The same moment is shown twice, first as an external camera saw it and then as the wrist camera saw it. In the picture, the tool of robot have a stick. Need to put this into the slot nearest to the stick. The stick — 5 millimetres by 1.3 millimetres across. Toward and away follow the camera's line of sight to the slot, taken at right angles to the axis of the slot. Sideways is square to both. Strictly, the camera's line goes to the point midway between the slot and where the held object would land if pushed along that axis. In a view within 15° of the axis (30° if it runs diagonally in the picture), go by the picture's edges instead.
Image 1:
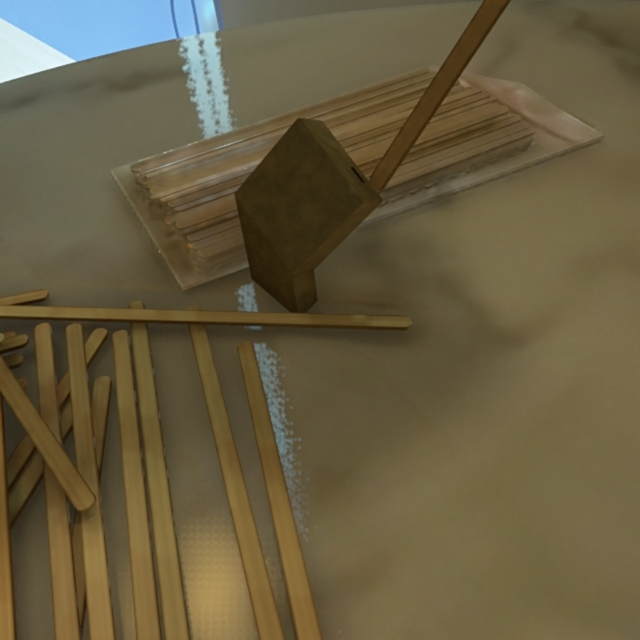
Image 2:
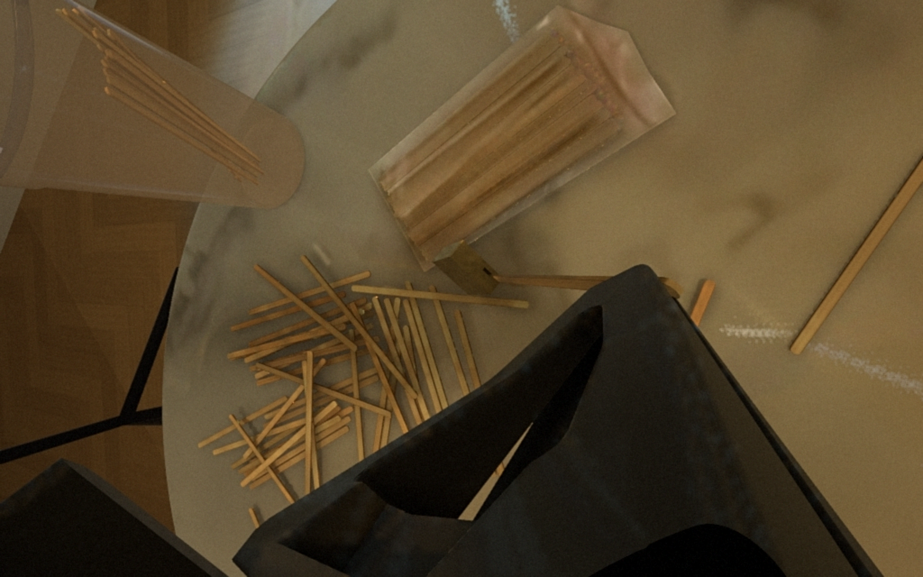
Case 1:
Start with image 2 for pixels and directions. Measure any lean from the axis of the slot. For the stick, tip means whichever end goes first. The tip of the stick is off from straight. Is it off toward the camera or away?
away

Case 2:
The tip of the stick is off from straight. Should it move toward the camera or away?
toward
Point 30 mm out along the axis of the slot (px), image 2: (515, 267)

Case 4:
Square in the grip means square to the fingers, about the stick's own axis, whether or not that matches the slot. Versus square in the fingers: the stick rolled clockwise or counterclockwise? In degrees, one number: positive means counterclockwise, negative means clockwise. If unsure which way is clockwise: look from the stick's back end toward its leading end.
6

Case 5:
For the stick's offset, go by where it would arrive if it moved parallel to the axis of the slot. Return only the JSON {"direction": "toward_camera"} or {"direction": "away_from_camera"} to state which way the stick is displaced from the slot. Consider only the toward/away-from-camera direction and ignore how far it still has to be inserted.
{"direction": "away_from_camera"}

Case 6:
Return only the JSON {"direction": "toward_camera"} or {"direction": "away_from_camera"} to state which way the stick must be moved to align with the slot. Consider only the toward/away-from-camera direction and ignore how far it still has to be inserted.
{"direction": "toward_camera"}
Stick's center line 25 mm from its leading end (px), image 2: (509, 278)
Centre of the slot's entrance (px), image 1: (357, 175)
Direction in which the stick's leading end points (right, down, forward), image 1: [-0.45, 0.63, 0.63]
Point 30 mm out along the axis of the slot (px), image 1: (434, 94)
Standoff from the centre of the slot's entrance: 1.1 mm
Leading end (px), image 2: (496, 278)

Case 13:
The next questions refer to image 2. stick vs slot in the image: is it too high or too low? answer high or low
low

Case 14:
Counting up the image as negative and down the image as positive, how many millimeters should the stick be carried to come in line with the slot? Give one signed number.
-3.8 mm
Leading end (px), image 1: (373, 188)
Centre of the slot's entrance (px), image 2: (487, 272)
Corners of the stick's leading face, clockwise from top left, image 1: (366, 182), (369, 182), (380, 193), (377, 194)
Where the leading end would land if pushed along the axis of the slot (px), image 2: (495, 278)
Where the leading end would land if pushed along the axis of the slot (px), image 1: (370, 190)
